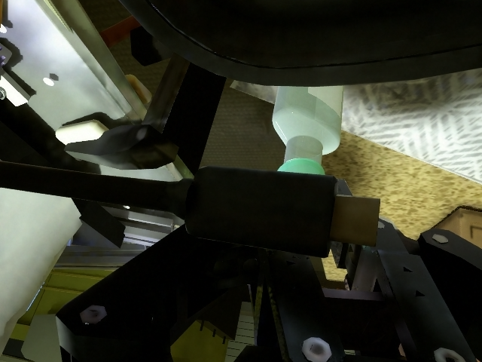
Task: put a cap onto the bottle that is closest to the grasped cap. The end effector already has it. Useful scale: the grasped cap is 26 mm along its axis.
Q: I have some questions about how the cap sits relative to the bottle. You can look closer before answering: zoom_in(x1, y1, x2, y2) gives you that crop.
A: zoom_in(240, 120, 340, 220)
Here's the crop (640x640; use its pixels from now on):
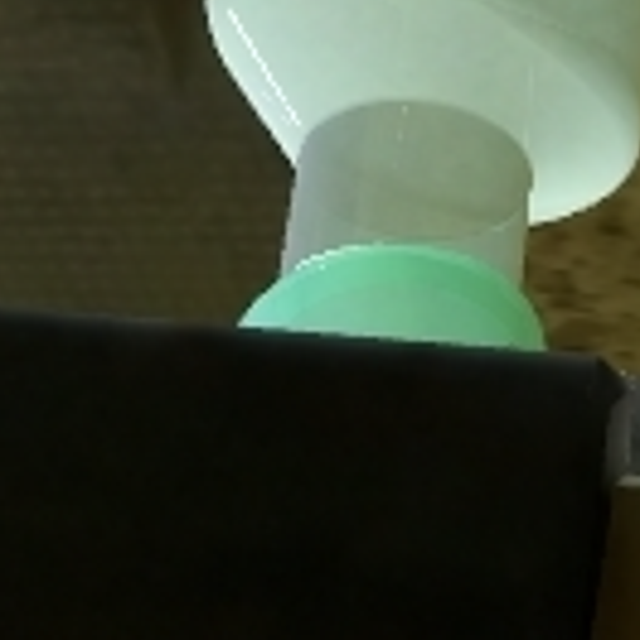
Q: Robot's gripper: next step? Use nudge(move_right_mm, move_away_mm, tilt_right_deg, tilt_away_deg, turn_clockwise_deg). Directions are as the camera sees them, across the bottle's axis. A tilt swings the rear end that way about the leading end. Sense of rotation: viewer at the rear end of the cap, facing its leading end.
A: nudge(0.3, 2.1, -10, 16, 0)
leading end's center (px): (384, 361)
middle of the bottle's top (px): (395, 313)
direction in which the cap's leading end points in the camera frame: [0.03, -0.69, 0.73]
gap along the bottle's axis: 5.5 mm
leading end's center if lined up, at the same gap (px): (386, 377)
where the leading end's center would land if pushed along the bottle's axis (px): (393, 297)
